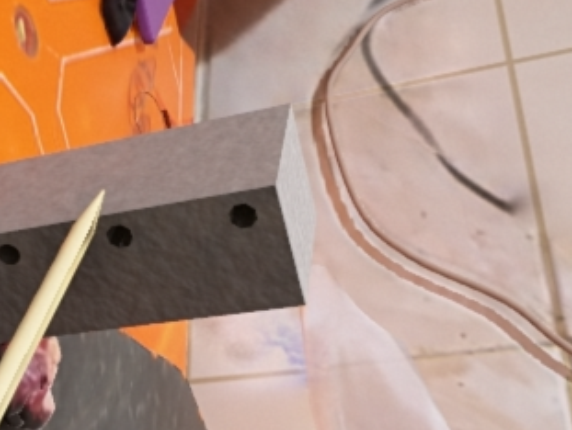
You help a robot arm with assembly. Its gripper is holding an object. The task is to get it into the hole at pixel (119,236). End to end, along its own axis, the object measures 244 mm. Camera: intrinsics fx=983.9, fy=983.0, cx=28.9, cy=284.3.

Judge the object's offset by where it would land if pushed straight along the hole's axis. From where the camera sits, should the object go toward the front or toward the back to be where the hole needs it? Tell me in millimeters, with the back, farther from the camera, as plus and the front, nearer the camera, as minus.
+9.9 mm

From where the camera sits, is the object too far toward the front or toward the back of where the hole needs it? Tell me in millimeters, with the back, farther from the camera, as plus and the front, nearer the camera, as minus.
-9.9 mm

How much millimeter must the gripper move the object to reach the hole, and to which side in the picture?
7.5 mm to the right

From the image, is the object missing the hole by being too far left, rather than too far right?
Yes

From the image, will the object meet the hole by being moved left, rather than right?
No

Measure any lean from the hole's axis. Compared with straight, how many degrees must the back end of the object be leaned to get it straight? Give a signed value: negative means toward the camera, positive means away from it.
-5°

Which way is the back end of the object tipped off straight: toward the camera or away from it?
The back end is tipped away from the camera.
